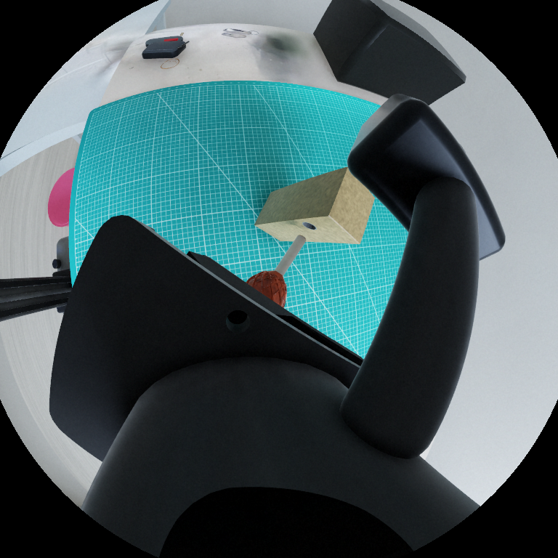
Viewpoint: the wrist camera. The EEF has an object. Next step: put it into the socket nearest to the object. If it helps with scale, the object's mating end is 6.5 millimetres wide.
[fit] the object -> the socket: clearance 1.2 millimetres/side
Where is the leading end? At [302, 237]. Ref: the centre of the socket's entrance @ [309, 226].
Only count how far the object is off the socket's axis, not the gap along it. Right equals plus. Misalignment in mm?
-1.1 mm
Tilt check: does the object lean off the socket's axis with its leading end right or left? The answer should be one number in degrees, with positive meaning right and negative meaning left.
9
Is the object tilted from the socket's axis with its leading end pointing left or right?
right
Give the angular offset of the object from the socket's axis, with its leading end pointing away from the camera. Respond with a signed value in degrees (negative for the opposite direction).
2
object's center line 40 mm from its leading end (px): [268, 288]
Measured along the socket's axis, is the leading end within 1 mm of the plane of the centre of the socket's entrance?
no
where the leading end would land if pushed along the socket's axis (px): [307, 227]
